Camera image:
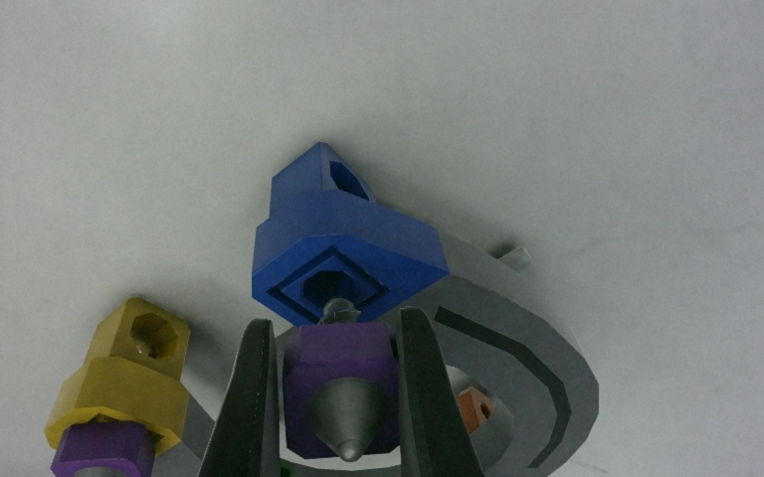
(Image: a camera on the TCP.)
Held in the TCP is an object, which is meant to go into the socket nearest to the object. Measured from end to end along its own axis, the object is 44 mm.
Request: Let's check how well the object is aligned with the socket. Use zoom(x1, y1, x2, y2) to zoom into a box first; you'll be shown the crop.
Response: zoom(210, 220, 460, 470)
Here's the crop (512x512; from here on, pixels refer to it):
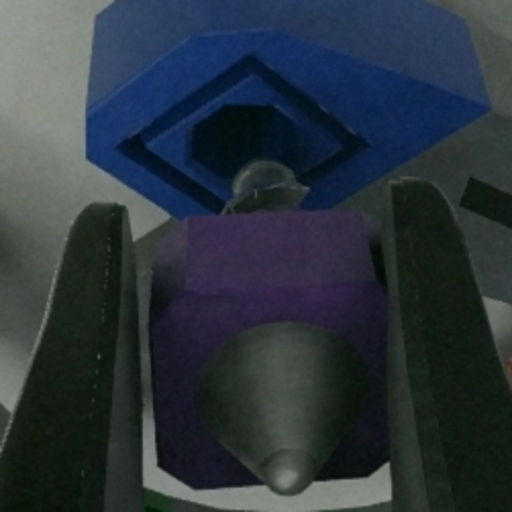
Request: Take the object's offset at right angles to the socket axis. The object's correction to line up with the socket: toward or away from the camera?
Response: Toward
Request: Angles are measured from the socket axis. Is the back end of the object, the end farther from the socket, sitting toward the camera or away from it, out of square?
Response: Toward the camera
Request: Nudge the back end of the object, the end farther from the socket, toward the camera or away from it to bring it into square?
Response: Away from it
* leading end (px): (263, 175)
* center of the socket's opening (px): (246, 147)
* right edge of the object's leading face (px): (292, 173)
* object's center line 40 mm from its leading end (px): (286, 445)
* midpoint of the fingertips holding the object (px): (278, 288)
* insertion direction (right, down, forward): [-0.11, -0.66, 0.75]
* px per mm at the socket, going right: 9.1
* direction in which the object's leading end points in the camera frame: [-0.12, -0.41, 0.91]
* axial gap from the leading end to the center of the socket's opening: 1.9 mm
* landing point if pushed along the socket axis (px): (263, 162)
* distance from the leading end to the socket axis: 3.1 mm
